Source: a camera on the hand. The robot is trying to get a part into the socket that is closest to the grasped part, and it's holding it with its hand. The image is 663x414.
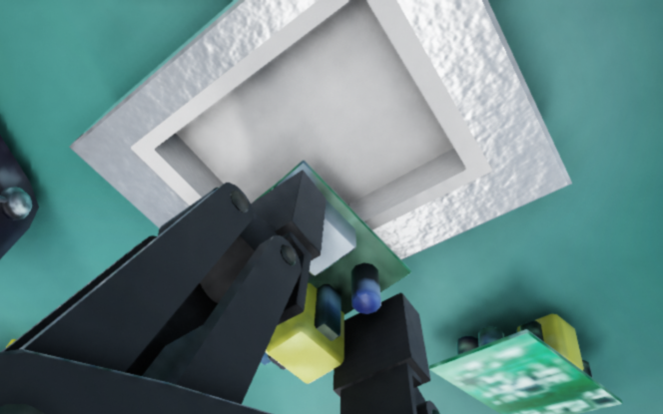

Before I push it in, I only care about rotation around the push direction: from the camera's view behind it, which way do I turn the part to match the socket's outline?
Clockwise

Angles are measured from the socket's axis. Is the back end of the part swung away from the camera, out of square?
No

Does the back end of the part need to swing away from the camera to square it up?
Yes

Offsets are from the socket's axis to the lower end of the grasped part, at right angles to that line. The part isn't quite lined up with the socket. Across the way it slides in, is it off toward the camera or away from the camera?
away

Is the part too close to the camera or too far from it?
Too far

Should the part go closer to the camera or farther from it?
Closer
